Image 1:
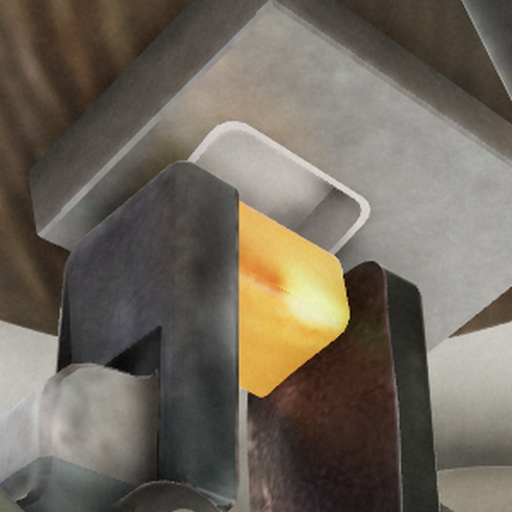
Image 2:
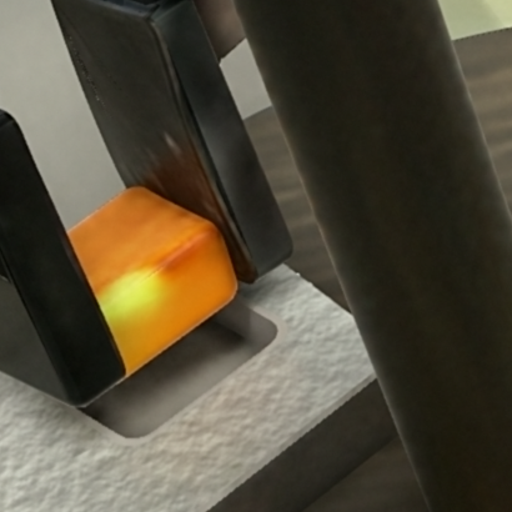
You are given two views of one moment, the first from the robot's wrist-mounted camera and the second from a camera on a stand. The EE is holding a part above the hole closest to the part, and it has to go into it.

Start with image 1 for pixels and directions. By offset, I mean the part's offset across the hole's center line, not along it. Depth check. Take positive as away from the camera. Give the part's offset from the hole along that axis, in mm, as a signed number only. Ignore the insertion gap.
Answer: +2.2
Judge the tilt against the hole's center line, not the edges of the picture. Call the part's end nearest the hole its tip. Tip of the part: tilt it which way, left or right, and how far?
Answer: 3.0° to the left
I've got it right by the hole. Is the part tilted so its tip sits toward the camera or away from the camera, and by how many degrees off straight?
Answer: Tip toward the camera, 1.7°
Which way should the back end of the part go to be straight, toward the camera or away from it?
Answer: Toward the camera, by 1.7°.
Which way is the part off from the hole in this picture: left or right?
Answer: left
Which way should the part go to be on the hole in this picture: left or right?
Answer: right
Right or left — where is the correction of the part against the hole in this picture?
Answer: Right
